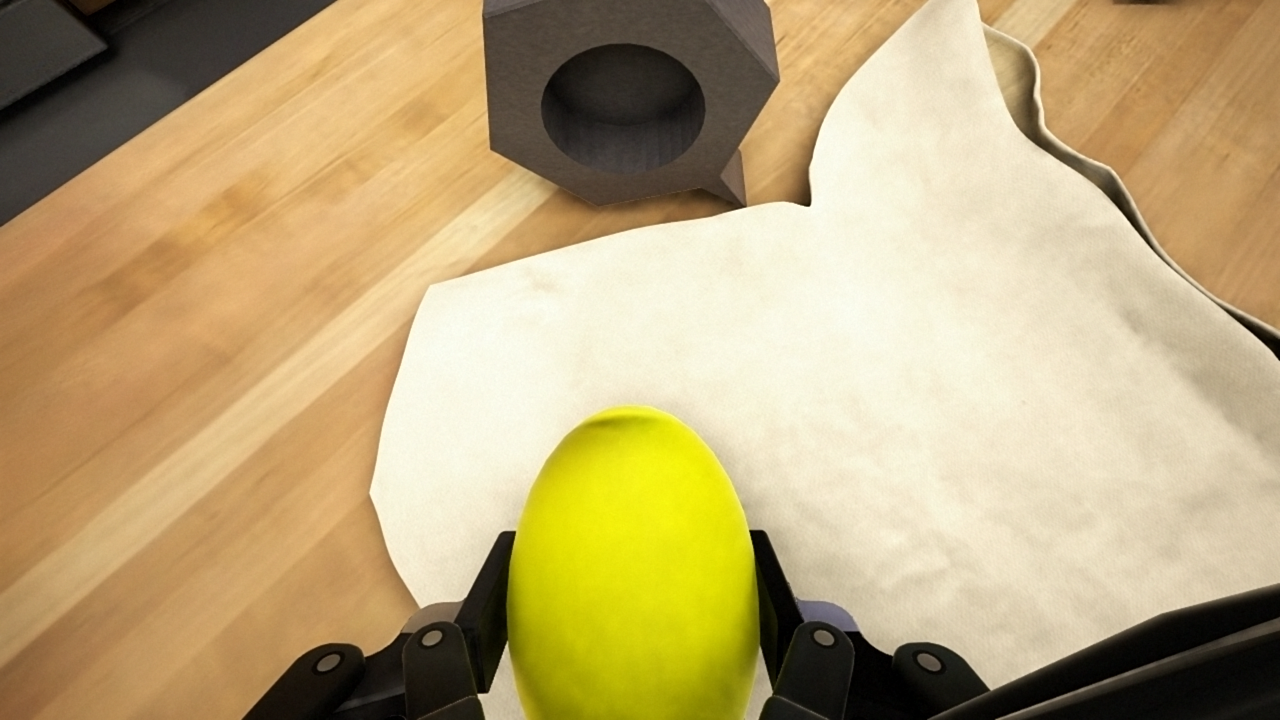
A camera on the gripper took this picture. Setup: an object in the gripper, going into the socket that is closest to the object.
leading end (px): [629, 404]
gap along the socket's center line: 112.2 mm
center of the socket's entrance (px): [623, 119]
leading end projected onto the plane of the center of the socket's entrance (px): [623, 119]
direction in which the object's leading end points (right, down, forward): [-0.03, -0.98, 0.20]
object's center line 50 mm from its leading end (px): [633, 573]
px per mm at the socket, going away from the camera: 2.0
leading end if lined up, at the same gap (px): [629, 404]

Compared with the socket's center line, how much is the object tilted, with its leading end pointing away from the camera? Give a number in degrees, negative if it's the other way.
-6

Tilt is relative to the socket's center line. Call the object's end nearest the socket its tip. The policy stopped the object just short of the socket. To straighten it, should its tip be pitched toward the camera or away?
Its tip should be pitched away from the camera.

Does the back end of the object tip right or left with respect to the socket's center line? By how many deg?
0 degrees
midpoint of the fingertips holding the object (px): [634, 544]
